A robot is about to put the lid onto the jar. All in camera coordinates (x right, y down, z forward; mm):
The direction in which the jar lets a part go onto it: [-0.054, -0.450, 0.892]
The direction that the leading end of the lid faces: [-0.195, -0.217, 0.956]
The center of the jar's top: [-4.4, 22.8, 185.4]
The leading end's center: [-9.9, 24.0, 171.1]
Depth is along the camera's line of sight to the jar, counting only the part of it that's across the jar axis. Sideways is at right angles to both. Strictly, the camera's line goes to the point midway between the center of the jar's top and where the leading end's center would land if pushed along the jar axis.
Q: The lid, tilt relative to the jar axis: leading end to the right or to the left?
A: Left

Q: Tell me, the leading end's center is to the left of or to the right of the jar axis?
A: Left

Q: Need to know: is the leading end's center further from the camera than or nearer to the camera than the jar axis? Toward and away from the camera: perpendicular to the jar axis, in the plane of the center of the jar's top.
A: Nearer

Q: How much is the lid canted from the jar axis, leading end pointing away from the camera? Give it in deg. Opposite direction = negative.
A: 14
